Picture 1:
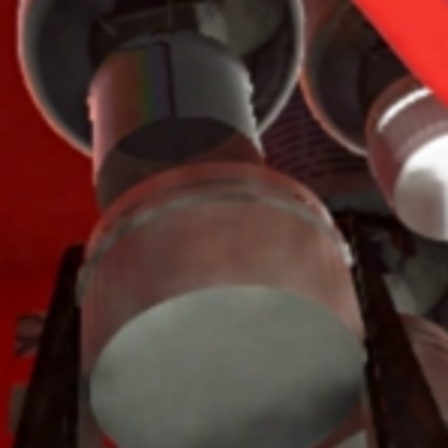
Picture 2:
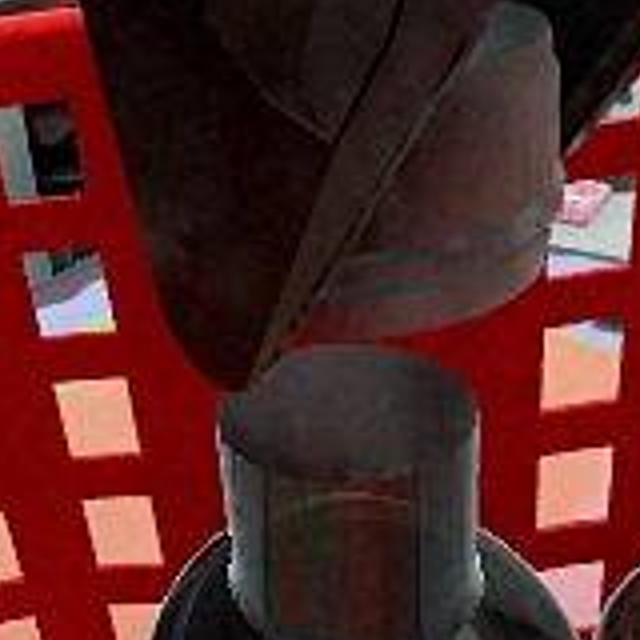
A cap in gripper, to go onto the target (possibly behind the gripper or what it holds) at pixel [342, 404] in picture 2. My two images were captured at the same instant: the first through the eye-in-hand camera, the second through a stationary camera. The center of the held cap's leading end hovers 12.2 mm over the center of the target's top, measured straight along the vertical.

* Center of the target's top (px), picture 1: (181, 186)
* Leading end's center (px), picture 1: (211, 257)
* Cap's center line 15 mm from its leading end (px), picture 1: (226, 374)
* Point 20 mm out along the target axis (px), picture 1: (197, 320)
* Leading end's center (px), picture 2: (350, 255)
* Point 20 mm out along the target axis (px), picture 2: (329, 168)
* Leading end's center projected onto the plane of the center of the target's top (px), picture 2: (357, 390)
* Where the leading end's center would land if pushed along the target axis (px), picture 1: (200, 180)

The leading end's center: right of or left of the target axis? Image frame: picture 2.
Right

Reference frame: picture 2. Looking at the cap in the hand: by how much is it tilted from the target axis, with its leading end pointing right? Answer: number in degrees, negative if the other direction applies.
0

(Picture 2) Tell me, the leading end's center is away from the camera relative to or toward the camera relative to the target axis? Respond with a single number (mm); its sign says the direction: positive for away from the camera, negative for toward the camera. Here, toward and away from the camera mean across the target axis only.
2.0

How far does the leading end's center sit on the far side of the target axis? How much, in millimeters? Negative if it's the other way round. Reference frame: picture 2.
2.0
